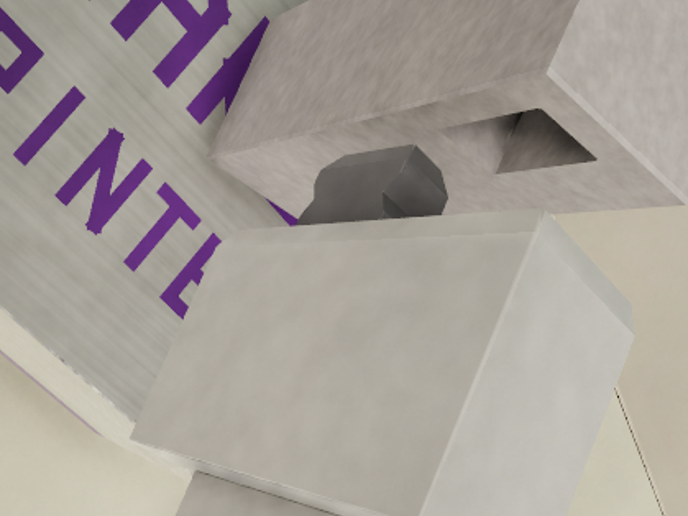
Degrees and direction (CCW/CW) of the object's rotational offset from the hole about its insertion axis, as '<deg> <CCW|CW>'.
8 CW

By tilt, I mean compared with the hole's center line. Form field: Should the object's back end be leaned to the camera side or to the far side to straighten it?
The back end should be leaned 5° to the far side.

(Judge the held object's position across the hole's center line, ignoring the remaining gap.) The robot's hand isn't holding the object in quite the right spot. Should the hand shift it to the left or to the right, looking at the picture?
It should shift it to the right.

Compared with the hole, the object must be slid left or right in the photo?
Right
